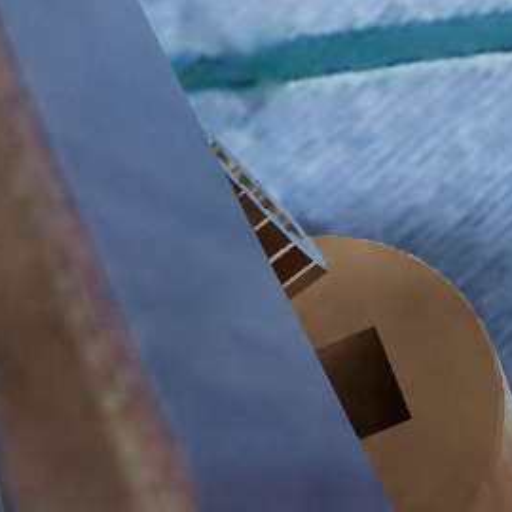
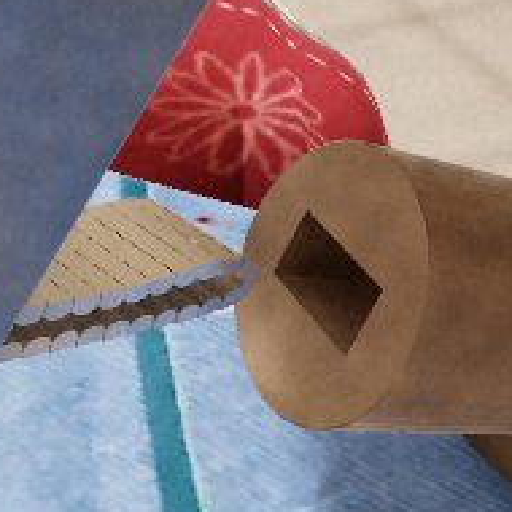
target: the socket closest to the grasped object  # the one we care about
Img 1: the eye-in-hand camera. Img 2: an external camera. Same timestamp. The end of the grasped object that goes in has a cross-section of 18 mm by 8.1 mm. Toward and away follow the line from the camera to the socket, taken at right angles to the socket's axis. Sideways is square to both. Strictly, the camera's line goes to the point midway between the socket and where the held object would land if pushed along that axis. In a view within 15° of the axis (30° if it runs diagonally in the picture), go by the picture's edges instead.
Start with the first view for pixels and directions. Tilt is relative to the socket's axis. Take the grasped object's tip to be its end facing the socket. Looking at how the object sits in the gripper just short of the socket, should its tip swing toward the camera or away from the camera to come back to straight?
Its tip should swing 9.5° away from the camera.
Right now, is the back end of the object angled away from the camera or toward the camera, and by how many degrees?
Away from the camera, 9.5 degrees
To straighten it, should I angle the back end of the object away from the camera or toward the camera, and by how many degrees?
Toward the camera, 9.5 degrees
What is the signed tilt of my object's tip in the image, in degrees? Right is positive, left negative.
12.9°
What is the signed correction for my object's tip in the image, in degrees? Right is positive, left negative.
-12.9°
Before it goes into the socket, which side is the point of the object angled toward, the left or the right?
It's angled toward the right.
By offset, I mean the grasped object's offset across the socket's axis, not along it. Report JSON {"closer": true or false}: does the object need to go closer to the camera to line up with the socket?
{"closer": false}
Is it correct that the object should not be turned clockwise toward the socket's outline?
No
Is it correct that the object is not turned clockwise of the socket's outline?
Yes
